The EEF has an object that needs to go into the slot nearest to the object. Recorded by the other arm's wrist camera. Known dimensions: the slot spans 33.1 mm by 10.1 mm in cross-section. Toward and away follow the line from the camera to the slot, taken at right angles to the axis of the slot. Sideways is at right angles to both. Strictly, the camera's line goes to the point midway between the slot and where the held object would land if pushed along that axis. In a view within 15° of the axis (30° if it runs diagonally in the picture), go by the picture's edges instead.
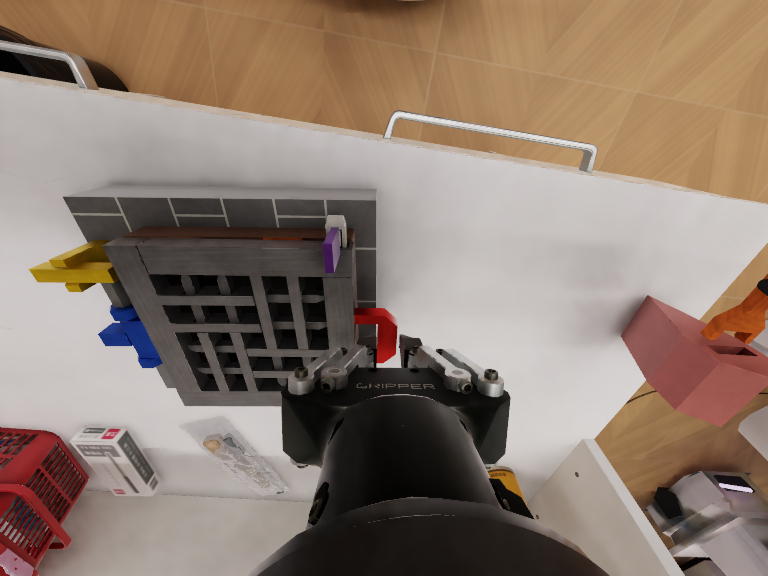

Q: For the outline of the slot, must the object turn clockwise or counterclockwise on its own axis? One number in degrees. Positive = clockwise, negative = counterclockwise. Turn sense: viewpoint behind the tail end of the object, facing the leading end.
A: -4
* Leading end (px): (723, 338)
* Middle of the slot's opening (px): (731, 350)
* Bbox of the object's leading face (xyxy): [699, 333, 749, 344]
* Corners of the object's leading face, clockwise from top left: (699, 333), (738, 337), (749, 344), (708, 339)
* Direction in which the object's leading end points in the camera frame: [-0.09, 0.85, 0.52]
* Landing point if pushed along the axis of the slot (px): (717, 345)
